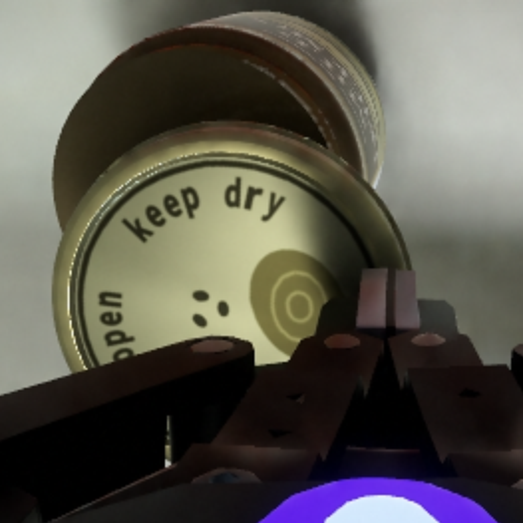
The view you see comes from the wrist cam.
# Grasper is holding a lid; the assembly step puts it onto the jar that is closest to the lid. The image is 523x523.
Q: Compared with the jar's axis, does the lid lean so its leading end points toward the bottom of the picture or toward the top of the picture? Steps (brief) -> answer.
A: Leading end at (236, 300)
10 mm back along its center line: (227, 315)
If it were straight, that would be at (224, 318)
The difference has a component of 3.2 px toward the top of the picture
At about 4.79 px/mm, that's 3.2 / 4.79 = 0.7 mm
Its back end leans asin(0.7 / 10) = 4° that way, so its leading end points toward the bottom of the picture
So: Down
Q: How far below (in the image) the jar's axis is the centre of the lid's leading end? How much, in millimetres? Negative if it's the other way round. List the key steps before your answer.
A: Leading end at (236, 300), jar at (193, 200)
Gap along the axis ≈ 23.3 mm
Pushed straight on, it lands at (260, 264)
Its miss has a component of 62.7 px toward the bottom of the picture
Scale that way ≈ 4.24 px/mm
Offset = 62.7 / 4.24 = 14.8 mm
So: 14.8
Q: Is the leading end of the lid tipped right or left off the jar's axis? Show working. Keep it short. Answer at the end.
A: Leading end at (236, 300)
10 mm back along its center line: (227, 315)
If it were straight, that would be at (224, 318)
The difference has a component of 2.7 px right
At about 5.04 px/mm, that's 2.7 / 5.04 = 0.5 mm
Its back end leans asin(0.5 / 10) = 3° that way, so its leading end points left
So: Left
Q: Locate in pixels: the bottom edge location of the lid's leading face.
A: (242, 462)
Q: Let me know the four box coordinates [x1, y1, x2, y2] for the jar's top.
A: [53, 49, 339, 336]
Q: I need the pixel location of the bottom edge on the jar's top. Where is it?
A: (202, 336)
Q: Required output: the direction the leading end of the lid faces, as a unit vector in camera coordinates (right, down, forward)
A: [0.05, -0.28, 0.96]
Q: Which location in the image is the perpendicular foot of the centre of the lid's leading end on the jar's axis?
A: (161, 229)
